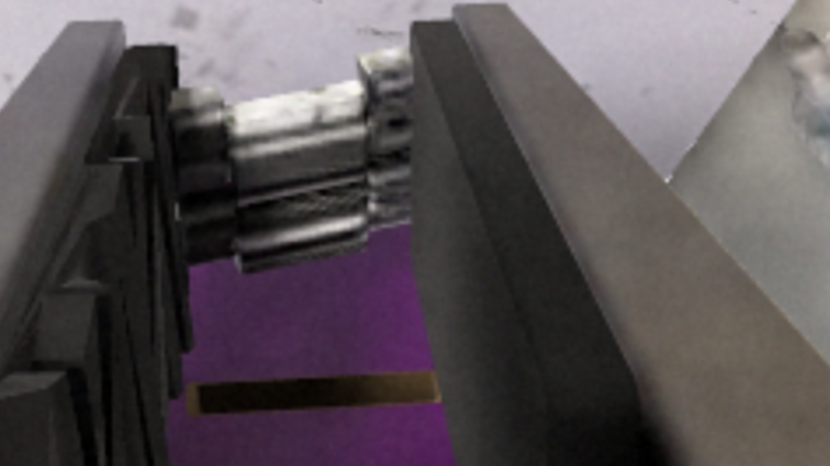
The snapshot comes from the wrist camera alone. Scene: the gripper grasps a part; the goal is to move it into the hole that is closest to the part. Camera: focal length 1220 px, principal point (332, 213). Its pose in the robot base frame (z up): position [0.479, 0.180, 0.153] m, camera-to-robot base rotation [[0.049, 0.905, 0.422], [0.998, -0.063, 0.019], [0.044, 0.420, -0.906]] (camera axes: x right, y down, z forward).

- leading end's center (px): (301, 257)
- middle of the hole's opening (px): (315, 392)
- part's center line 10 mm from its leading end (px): (297, 148)
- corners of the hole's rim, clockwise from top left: (197, 384), (431, 371), (437, 401), (193, 414)
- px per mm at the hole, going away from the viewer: 7.1
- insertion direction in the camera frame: [0.05, 0.91, 0.42]
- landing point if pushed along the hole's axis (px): (310, 394)
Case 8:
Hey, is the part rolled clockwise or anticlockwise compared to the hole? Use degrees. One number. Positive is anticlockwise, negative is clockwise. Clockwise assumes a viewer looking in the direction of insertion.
15.6
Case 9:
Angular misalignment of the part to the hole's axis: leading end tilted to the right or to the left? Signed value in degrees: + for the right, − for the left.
-1.1
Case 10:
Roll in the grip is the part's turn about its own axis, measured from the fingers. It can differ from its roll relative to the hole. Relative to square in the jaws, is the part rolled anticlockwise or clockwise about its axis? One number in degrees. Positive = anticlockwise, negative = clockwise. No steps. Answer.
14.8
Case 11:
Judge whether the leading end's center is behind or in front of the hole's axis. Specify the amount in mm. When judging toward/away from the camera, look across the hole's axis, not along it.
in front, 0.2 mm
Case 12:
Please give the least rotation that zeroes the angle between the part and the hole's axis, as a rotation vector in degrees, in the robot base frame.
[0, -14, 1]
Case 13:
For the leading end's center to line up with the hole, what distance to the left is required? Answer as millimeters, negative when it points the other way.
-0.3
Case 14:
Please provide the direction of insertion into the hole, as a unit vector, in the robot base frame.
[1.00, 0.00, 0.00]
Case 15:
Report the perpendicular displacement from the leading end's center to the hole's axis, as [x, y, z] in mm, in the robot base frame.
[0.0, 0.3, -0.2]
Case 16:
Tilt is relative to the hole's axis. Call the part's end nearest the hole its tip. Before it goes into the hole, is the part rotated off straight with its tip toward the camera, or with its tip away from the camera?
It's rotated with its tip away from the camera.
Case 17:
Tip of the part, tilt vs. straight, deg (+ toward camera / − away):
-14.4°
